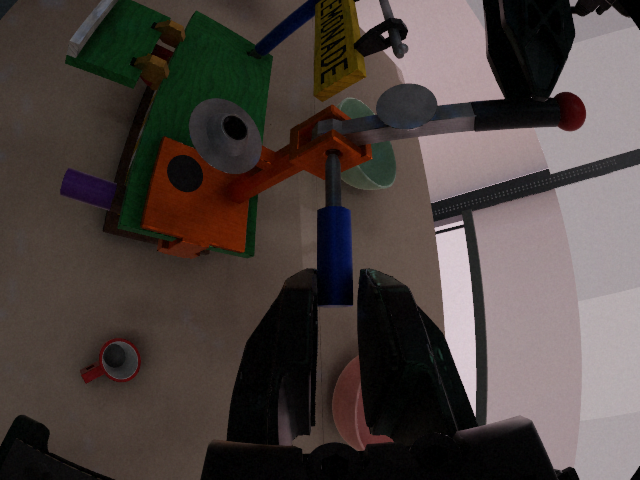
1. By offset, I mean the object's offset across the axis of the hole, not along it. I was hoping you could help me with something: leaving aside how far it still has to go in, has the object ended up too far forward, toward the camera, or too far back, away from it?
forward
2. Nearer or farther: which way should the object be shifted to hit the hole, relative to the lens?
Farther
